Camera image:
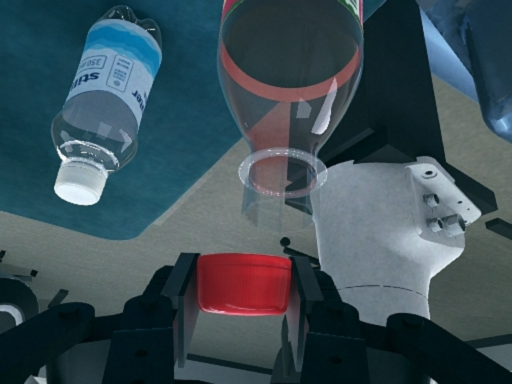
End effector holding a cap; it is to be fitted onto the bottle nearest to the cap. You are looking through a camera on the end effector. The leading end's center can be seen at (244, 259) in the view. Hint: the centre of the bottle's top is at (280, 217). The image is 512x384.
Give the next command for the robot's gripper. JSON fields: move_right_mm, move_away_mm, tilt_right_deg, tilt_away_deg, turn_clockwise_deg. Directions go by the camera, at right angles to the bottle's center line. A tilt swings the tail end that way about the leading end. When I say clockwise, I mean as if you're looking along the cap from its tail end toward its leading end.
{"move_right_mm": 11.0, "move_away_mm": -8.3, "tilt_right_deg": -3, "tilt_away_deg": -15, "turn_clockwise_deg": 0}

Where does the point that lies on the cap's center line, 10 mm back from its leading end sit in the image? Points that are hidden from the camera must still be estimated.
(243, 289)

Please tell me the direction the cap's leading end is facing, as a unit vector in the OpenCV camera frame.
[0.03, -0.96, 0.27]

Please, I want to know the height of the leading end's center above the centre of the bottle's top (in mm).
13

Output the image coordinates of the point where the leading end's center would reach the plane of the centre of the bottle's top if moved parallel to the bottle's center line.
(247, 225)

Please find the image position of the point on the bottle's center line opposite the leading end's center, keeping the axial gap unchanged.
(278, 252)

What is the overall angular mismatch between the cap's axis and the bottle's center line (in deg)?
15.7
